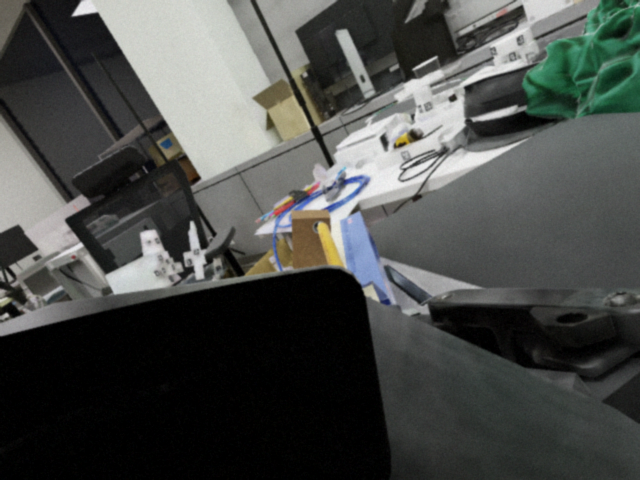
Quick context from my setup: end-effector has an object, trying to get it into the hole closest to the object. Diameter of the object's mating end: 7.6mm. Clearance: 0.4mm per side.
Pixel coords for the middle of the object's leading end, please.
(321, 224)

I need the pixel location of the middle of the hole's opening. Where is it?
(319, 227)

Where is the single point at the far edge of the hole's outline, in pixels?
(320, 232)

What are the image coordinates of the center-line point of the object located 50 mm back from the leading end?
(327, 242)

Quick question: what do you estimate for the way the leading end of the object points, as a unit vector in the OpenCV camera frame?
[-0.08, -0.27, 0.96]

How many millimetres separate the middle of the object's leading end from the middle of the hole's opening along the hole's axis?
Unclear from this far: probably 9 to 43 mm. A closer look would settle it.

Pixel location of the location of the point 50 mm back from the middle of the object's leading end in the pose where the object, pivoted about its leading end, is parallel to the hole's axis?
(327, 244)

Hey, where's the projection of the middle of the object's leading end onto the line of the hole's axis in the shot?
(321, 233)

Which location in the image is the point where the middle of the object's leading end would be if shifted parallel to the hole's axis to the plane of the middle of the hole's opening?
(319, 218)

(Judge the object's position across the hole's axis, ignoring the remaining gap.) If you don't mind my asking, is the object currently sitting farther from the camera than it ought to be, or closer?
closer

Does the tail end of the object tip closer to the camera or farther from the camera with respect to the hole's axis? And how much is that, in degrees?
closer, 1°
